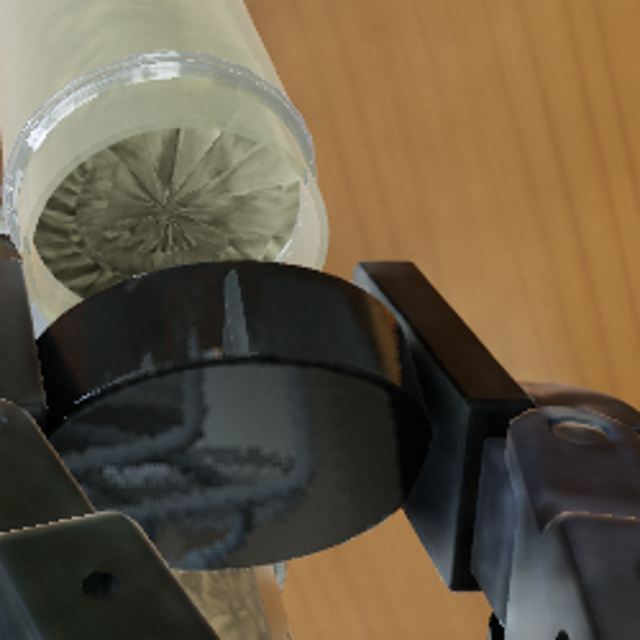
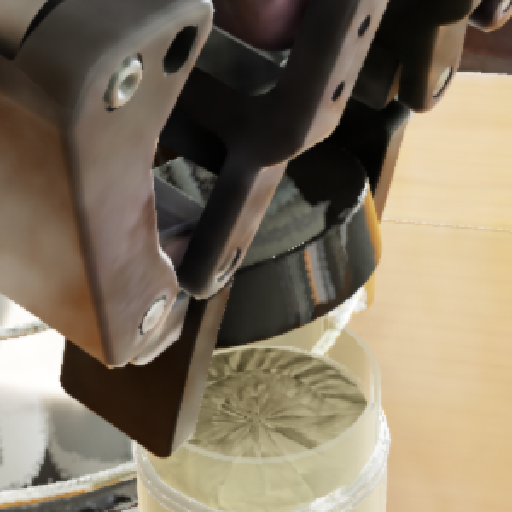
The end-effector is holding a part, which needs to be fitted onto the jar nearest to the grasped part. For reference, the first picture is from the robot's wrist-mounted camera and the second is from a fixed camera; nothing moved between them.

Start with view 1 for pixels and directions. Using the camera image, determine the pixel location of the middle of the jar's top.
[175, 250]
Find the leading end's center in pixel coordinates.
[210, 380]
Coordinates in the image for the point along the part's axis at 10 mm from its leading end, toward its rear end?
[224, 458]
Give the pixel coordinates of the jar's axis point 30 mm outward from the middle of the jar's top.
[219, 416]
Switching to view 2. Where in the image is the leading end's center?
[240, 271]
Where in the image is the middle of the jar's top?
[257, 377]
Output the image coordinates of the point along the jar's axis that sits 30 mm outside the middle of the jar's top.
[253, 232]
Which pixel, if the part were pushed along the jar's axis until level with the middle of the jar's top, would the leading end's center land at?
[244, 375]
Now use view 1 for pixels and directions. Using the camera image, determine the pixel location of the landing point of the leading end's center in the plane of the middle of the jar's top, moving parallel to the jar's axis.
[179, 263]
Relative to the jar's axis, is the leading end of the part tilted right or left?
Right
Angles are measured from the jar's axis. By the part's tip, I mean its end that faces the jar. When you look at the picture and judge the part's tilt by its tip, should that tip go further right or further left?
The tip should go further left.
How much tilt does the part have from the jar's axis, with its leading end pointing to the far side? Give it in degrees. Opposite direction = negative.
-14
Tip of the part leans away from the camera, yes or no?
No
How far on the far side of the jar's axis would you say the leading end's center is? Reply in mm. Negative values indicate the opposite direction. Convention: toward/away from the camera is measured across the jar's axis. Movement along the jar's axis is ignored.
2.2
